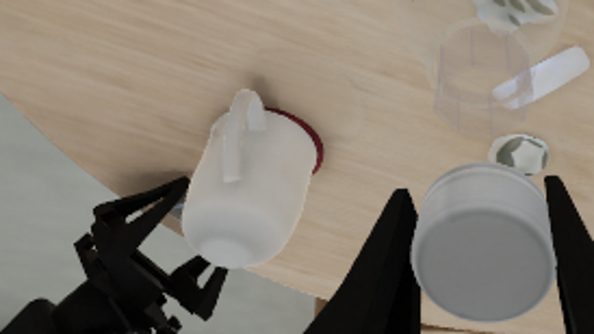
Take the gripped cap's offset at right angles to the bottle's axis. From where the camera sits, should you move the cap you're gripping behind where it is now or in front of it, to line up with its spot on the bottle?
In front
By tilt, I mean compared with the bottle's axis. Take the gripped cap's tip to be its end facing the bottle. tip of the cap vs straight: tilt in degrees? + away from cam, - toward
+21°
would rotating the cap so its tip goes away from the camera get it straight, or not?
no
